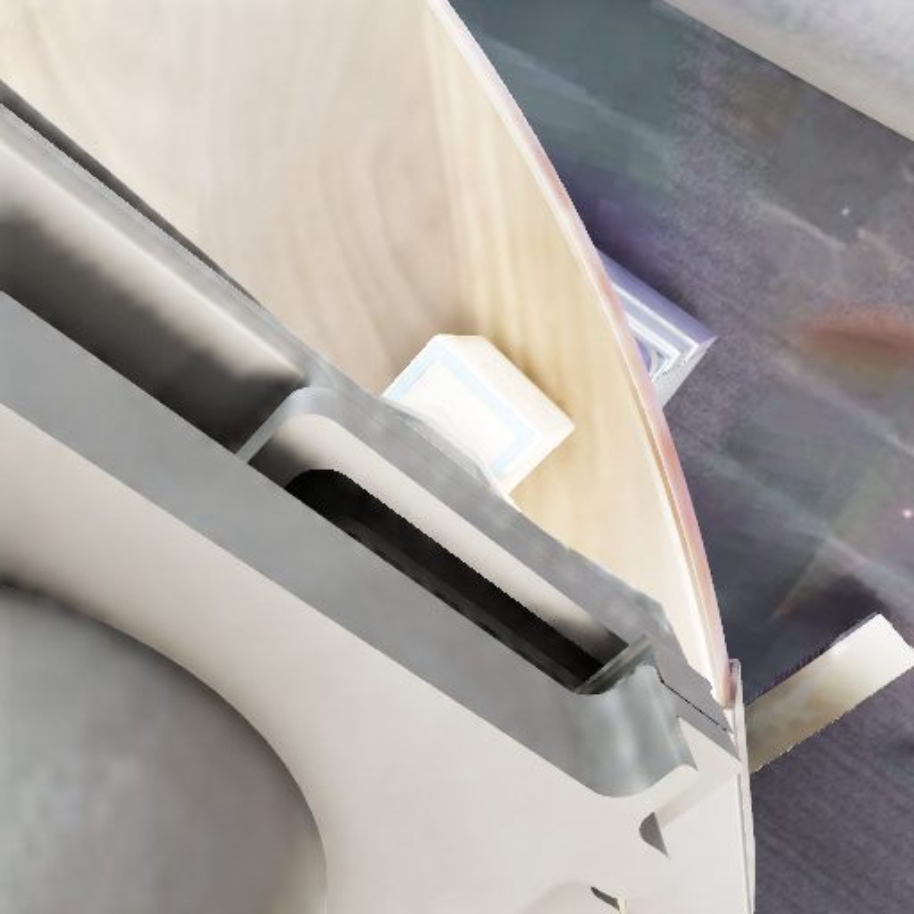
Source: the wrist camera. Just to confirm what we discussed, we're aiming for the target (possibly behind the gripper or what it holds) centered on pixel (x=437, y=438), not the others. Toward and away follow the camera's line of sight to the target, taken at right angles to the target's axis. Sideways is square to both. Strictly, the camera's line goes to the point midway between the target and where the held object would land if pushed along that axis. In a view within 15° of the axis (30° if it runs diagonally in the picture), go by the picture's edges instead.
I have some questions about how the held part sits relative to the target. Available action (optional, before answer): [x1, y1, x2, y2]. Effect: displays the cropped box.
[210, 240, 710, 740]
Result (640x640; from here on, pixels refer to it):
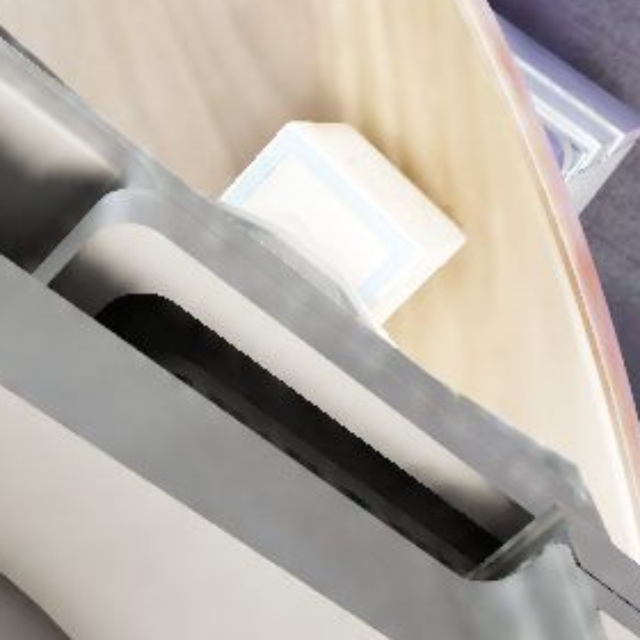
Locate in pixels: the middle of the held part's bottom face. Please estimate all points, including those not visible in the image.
[282, 347]
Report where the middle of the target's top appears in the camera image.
[290, 254]
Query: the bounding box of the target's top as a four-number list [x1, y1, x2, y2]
[171, 121, 419, 382]
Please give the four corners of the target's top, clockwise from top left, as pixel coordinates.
[288, 121], [419, 253], [293, 382], [171, 254]
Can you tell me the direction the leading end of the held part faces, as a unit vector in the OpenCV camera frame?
[0.37, -0.06, 0.93]
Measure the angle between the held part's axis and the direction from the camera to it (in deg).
24 degrees
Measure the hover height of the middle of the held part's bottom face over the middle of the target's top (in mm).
4.1 mm
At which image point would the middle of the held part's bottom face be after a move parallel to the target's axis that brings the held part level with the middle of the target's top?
[292, 341]
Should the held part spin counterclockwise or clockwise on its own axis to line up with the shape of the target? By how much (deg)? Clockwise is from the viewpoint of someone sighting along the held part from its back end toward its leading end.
counterclockwise, 6 degrees
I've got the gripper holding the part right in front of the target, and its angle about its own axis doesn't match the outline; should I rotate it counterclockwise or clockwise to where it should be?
Rotate it 6° counterclockwise.
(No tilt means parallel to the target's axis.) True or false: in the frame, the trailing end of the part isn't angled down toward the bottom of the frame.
True
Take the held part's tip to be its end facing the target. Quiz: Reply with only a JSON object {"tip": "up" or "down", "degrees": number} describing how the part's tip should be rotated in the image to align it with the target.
{"tip": "up", "degrees": 6}
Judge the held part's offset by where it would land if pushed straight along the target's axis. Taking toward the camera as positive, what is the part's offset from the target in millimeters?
-6.3 mm
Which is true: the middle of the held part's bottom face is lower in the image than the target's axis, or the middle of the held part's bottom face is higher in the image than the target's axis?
lower
